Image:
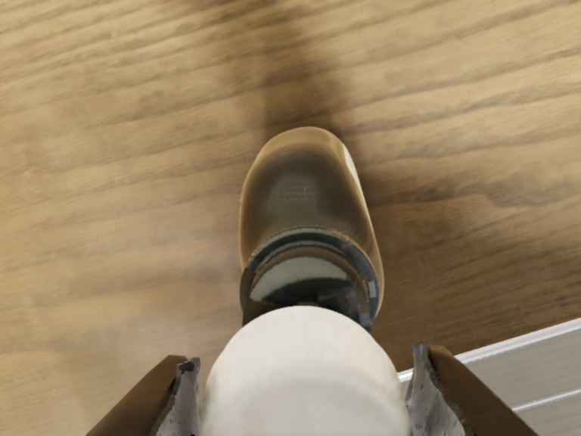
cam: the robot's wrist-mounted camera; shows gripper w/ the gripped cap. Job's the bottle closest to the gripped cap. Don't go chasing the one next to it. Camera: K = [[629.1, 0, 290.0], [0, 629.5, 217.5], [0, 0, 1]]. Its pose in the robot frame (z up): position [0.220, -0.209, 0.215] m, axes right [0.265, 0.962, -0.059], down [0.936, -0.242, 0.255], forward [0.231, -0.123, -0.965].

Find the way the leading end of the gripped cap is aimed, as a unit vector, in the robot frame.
[0.02, -0.08, -1.00]
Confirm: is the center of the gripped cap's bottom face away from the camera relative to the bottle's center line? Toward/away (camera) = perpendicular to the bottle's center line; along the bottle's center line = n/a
Yes
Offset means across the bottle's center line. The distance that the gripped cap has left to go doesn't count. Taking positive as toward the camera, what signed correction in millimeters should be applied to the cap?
+3.8 mm
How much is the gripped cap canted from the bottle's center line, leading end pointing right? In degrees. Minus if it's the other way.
-4
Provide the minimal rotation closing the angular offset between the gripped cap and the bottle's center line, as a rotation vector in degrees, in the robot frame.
[5, 1, 0]
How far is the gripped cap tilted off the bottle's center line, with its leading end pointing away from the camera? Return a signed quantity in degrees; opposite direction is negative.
3
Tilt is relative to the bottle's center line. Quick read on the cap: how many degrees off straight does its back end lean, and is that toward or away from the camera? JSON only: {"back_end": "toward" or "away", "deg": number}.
{"back_end": "toward", "deg": 3}
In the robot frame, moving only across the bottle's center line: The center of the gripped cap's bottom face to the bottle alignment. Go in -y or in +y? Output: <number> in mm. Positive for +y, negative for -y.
1.1
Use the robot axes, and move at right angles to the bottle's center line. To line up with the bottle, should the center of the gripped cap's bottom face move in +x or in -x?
-x
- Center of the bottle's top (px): (306, 326)
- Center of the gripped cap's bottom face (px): (302, 388)
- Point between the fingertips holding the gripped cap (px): (302, 381)
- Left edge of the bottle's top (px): (241, 320)
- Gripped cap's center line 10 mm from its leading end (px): (304, 420)
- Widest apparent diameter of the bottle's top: 130 px
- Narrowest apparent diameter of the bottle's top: 117 px
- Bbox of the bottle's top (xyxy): [241, 265, 371, 384]
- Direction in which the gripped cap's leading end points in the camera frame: [-0.01, -0.21, 0.98]
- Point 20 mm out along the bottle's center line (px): (301, 380)
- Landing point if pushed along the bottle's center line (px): (305, 345)
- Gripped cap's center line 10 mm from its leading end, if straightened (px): (299, 422)
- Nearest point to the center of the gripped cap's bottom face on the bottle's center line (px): (303, 366)
